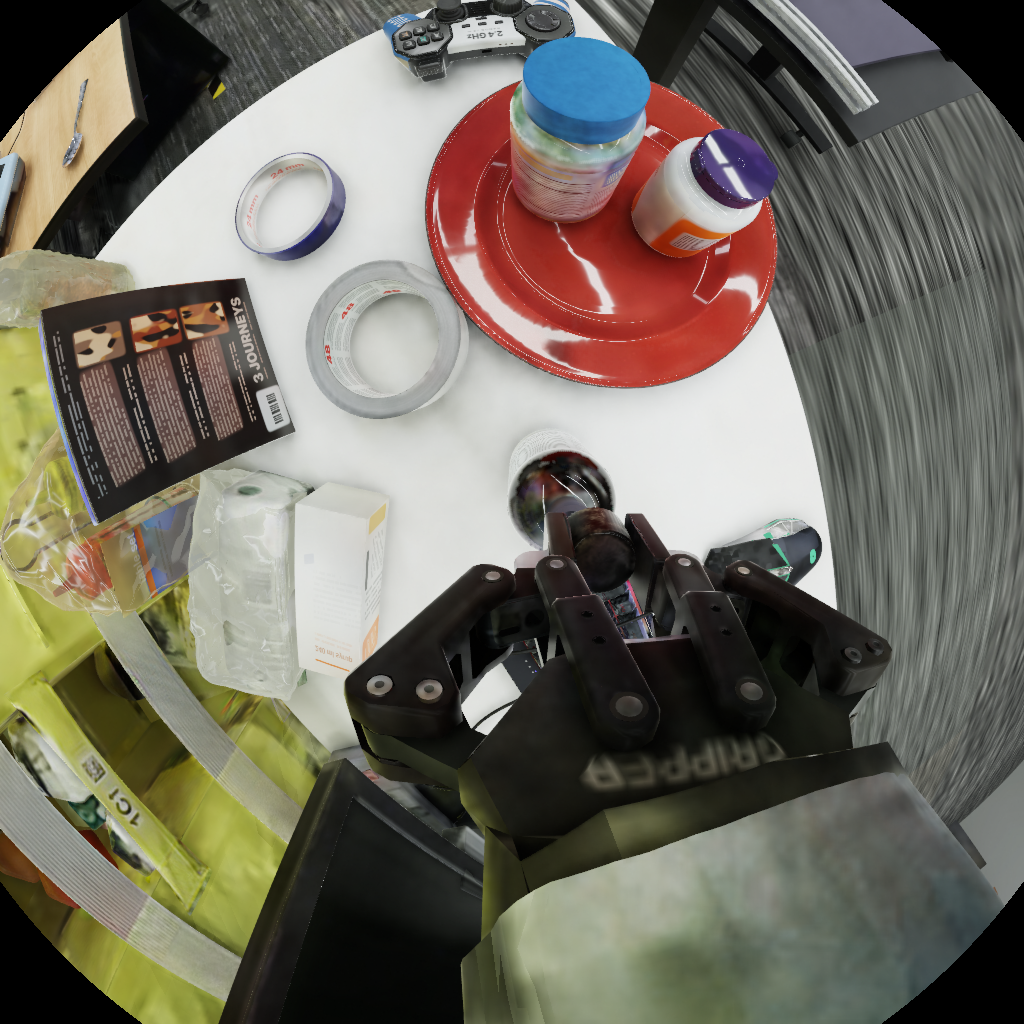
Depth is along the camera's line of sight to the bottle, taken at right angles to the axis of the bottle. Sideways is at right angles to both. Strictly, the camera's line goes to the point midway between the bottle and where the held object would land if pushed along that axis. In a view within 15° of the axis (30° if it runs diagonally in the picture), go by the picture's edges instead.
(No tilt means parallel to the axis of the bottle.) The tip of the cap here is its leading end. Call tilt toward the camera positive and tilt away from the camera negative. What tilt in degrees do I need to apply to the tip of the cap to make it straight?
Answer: -5.8°
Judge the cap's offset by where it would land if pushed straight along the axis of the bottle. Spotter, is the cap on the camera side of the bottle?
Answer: Yes
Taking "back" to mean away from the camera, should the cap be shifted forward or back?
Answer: back
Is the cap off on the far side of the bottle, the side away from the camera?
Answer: No
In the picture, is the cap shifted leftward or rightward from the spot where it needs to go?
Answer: It's shifted rightward.
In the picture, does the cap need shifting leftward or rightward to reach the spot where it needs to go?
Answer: It needs shifting leftward.
